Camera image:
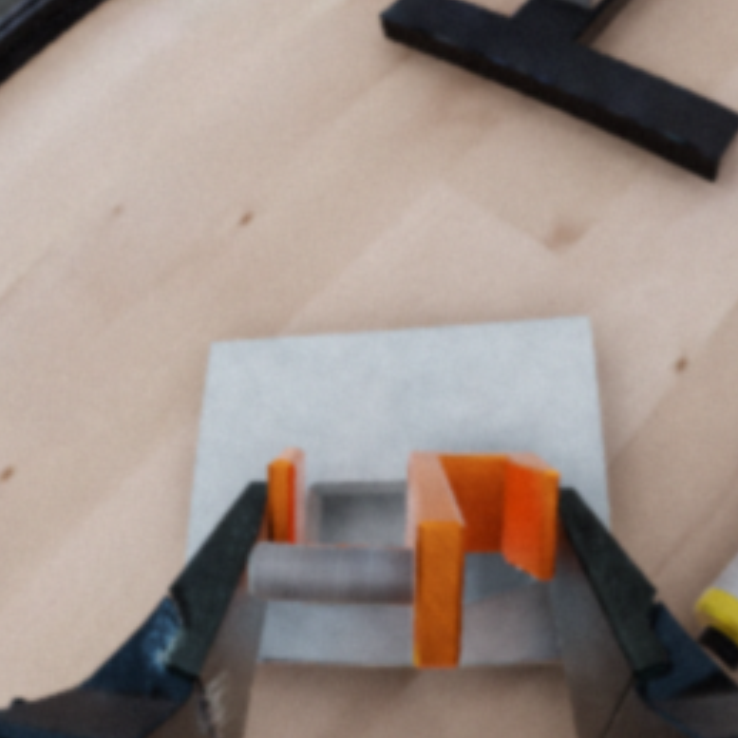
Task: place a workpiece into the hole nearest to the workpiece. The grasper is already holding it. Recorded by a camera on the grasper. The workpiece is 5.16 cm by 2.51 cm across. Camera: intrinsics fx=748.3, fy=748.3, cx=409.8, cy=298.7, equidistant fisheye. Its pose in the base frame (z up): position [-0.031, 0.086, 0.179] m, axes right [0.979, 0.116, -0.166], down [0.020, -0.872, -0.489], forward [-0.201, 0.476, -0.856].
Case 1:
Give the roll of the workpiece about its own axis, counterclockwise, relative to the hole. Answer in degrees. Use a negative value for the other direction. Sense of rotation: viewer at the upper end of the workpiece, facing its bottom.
-3

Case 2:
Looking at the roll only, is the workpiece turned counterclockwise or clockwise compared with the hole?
clockwise

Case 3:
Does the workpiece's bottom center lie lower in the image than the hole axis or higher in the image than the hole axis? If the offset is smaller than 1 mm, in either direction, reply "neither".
higher

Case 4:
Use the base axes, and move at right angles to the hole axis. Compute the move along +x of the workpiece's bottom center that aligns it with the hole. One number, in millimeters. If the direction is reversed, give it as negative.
3.3

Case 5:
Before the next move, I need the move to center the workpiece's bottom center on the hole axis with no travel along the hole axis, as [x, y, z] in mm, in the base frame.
[3.3, -4.3, 0.0]

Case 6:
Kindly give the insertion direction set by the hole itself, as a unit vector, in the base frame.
[0.00, 0.00, -1.00]

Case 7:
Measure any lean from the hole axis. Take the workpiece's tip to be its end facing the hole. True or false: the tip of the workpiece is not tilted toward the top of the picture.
False

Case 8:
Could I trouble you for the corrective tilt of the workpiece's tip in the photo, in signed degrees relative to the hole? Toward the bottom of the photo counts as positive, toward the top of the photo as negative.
+26°

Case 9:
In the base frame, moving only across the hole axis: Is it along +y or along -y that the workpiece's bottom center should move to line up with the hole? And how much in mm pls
-y, 4.3 mm

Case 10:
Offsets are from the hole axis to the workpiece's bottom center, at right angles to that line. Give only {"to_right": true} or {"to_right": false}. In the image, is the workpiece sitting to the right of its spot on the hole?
{"to_right": false}

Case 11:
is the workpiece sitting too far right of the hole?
no
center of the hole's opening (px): (428, 541)
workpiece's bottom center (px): (407, 510)
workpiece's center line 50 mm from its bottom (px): (413, 589)
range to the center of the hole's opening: 16.3 cm
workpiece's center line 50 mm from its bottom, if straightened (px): (348, 429)
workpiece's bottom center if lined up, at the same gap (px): (421, 532)
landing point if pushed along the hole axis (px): (415, 521)
